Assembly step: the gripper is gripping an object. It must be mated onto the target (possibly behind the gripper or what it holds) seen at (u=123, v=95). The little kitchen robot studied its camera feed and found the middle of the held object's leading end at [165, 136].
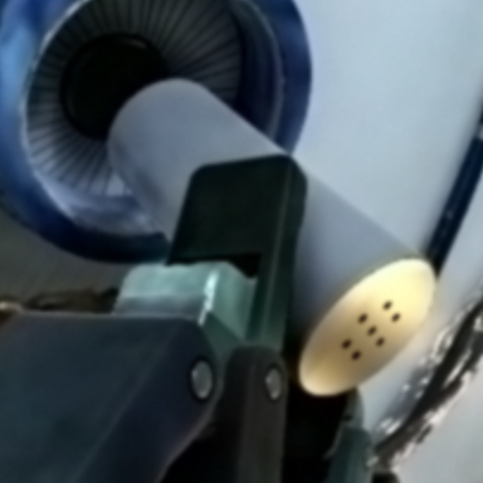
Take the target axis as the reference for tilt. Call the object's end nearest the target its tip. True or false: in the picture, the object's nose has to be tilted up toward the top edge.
False
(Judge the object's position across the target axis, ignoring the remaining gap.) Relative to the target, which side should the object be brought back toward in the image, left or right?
Left
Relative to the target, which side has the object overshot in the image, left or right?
Right
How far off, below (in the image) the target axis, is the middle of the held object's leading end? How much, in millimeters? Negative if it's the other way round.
3.4
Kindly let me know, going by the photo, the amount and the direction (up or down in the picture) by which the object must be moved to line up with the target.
Up, 3.4 mm
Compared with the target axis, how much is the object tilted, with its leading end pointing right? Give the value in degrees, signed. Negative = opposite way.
-2
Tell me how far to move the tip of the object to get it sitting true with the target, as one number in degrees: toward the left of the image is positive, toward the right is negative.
-2°
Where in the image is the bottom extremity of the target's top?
[126, 144]
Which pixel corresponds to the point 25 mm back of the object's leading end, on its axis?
[215, 185]
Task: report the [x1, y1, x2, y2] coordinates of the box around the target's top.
[73, 44, 172, 144]
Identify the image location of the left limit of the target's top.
[72, 104]
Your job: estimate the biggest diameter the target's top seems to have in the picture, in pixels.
106
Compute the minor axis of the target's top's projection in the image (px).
93
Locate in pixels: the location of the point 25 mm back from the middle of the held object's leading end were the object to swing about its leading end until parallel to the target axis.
[212, 178]
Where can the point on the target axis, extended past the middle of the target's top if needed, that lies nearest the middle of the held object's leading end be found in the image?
[156, 126]
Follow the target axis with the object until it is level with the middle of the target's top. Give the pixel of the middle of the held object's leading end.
[132, 105]
